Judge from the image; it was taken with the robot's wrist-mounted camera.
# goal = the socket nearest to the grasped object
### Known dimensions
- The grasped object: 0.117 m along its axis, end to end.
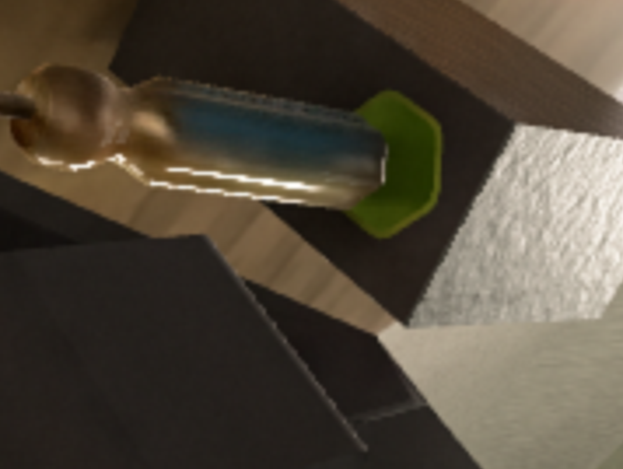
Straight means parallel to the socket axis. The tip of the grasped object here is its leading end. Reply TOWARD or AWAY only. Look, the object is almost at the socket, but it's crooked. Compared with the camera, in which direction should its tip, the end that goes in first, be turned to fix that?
AWAY

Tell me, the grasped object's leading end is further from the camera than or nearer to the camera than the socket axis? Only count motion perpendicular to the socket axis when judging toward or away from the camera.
Further
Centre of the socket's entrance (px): (385, 164)
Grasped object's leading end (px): (366, 163)
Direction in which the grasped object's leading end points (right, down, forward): [0.75, 0.14, 0.64]
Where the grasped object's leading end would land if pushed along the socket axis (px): (375, 164)
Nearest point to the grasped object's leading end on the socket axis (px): (376, 163)
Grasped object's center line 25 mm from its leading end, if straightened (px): (249, 152)
